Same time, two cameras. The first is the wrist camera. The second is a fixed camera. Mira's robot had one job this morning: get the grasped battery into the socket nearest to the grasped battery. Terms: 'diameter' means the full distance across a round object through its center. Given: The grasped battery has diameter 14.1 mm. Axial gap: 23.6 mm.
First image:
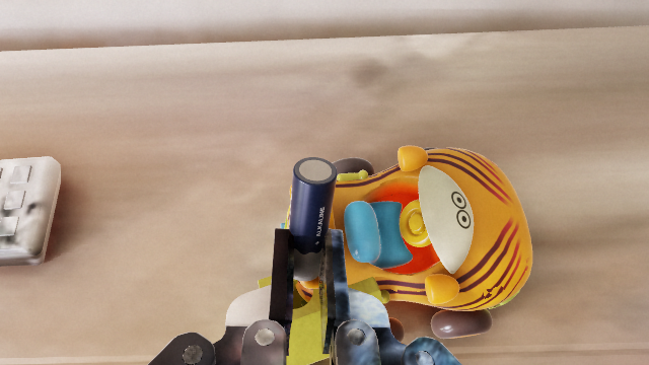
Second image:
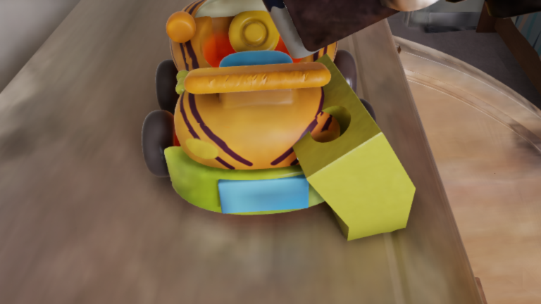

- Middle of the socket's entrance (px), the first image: (296, 294)
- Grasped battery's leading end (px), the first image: (303, 268)
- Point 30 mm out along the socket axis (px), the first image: (277, 248)
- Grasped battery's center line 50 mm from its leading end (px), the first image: (315, 171)
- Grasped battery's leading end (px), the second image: (313, 50)
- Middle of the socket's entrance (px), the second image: (329, 123)
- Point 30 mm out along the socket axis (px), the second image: (286, 63)
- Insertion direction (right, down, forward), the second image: [0.50, 0.55, 0.67]
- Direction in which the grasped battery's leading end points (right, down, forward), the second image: [0.46, 0.76, 0.45]
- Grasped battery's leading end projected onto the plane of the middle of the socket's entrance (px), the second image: (343, 97)
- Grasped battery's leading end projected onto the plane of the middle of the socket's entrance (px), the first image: (316, 304)
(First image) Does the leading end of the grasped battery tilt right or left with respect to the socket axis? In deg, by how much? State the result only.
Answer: Left, 16 degrees
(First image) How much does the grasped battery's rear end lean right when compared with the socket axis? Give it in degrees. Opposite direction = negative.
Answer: 16
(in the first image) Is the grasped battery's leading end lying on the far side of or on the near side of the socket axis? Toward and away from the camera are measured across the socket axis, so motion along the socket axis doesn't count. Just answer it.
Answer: Near side
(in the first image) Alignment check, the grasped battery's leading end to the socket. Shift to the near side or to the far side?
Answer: Far side
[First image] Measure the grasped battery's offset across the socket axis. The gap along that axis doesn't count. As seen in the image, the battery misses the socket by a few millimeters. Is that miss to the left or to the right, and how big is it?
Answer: To the right, 6.5 mm
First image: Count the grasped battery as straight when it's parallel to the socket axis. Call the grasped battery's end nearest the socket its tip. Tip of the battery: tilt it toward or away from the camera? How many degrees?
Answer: Toward, 8°
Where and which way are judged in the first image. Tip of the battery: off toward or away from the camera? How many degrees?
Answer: Away, 8°
